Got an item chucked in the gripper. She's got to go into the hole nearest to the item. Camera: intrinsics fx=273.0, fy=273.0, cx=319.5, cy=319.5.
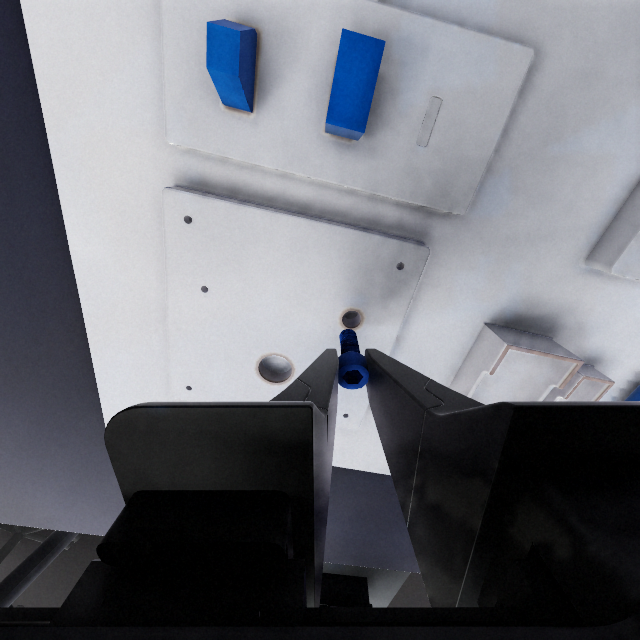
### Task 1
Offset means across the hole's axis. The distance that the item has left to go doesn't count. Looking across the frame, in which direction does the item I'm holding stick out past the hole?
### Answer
To the left.

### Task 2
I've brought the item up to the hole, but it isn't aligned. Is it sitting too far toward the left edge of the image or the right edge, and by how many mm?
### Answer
The left edge, 2.8 mm

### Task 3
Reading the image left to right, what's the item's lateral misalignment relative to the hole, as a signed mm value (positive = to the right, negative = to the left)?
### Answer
-2.8 mm

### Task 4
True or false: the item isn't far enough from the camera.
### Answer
False

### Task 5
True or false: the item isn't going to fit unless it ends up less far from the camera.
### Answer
True

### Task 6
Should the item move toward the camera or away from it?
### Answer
toward

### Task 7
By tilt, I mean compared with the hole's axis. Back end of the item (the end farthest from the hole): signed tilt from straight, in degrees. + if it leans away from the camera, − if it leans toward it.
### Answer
3°

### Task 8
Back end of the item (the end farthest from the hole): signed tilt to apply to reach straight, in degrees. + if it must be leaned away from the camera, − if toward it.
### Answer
-3°
